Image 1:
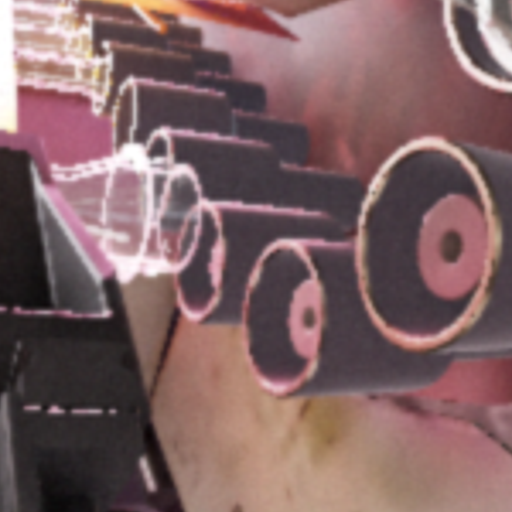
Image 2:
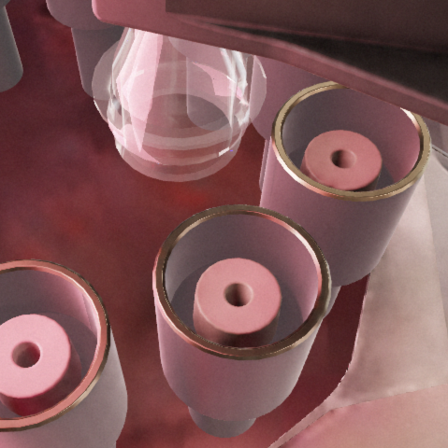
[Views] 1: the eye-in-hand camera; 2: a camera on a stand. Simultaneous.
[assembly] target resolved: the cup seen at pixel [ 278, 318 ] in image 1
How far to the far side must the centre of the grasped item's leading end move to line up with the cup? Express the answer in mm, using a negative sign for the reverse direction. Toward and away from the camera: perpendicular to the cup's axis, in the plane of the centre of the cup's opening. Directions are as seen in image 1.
-1.6
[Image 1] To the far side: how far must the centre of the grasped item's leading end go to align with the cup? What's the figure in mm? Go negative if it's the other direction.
-1.6
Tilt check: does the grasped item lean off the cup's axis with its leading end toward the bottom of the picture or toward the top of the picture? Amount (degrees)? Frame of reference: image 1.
0.4° down
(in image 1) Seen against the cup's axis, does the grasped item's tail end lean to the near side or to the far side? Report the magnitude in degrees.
2.8° to the near side
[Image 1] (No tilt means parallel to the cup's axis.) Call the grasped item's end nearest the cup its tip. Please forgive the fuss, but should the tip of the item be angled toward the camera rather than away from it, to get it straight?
Yes
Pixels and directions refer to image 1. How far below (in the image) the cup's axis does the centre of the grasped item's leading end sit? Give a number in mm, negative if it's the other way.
-22.0
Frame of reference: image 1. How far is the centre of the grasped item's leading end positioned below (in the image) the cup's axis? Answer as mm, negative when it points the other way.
-22.0
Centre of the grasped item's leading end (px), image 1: (177, 218)
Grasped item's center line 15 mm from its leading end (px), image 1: (115, 212)
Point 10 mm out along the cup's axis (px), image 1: (242, 317)
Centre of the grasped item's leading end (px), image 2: (177, 132)
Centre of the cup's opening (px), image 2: (240, 275)
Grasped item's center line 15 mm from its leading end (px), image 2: (179, 74)
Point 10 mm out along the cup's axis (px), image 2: (244, 252)
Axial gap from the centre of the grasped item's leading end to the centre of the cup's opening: 27.6 mm
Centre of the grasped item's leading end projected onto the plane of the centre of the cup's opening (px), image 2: (179, 210)
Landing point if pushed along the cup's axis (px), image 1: (281, 228)
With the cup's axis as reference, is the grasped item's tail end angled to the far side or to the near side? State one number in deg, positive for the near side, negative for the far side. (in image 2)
-2.0
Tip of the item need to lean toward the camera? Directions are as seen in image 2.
No
